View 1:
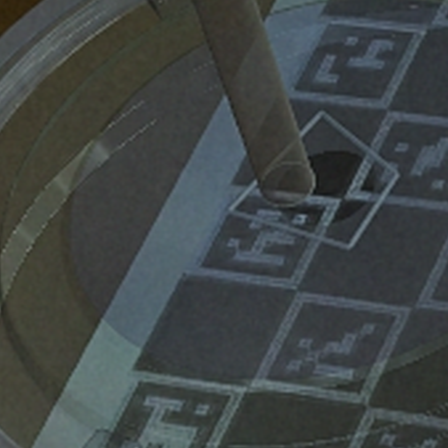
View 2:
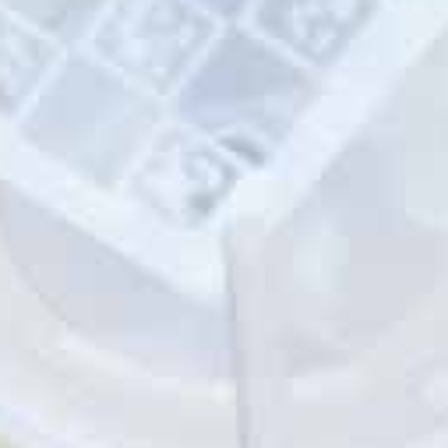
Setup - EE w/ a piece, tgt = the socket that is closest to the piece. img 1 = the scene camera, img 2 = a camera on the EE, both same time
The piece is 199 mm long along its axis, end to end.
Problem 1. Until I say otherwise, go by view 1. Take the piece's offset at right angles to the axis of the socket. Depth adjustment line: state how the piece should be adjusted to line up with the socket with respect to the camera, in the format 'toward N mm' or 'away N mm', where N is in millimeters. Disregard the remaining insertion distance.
away 4 mm

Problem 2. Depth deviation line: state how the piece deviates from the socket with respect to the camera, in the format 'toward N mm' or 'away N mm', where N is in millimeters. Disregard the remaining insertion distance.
toward 4 mm

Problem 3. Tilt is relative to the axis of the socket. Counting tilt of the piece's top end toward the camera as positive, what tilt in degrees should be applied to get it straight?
-7°
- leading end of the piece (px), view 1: (287, 185)
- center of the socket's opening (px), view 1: (312, 179)
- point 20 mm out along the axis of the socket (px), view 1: (269, 46)
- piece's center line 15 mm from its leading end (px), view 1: (257, 98)
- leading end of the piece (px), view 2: (247, 234)
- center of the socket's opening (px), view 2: (217, 193)
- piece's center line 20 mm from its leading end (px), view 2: (257, 342)
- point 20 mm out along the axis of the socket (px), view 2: (204, 299)
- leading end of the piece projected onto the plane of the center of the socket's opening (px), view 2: (250, 213)
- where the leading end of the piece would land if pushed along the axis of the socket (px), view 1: (296, 211)

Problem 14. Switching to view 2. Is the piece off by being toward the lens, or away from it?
Away from the lens, 2 mm.

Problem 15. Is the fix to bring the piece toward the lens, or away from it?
Toward the lens, 2 mm.
